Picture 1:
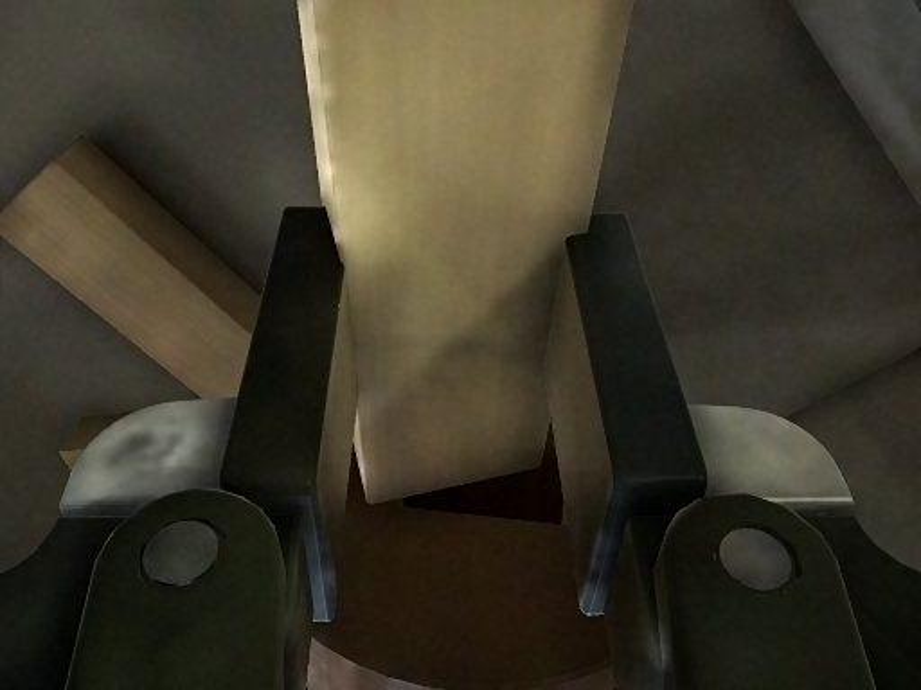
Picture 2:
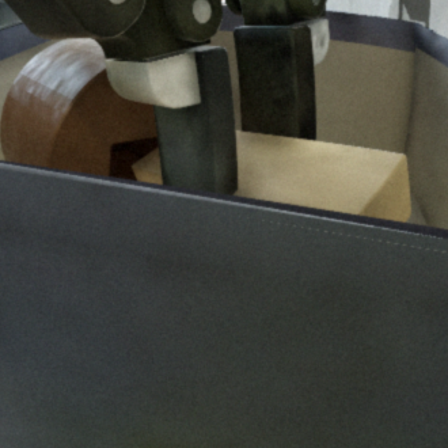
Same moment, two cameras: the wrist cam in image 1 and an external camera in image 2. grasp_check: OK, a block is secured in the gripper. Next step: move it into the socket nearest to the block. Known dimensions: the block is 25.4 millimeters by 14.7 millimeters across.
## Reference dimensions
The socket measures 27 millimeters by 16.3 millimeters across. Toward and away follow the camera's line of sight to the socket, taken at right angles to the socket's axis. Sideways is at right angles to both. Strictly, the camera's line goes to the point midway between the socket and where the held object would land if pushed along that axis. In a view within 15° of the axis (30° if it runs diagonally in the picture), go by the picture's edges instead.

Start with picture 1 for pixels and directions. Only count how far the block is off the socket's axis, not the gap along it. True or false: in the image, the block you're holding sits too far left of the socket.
True
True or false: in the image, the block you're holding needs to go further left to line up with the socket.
False
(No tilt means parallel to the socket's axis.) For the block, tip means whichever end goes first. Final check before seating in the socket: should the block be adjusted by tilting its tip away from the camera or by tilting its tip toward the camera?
It should be adjusted by tilting its tip 14° toward the camera.
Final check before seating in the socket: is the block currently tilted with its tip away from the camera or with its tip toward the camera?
It is tilted with its tip 14° away from the camera.
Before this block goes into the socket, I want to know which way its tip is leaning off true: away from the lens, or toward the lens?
Away from the lens
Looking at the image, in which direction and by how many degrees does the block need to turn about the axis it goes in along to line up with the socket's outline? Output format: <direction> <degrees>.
clockwise 23
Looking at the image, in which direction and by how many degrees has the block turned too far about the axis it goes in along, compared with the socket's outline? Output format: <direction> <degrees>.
counterclockwise 23
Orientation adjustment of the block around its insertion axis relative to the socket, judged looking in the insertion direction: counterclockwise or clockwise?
clockwise
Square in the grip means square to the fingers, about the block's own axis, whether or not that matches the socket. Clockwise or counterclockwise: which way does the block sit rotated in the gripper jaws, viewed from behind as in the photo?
Counterclockwise
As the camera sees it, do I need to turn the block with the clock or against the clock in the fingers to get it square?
with
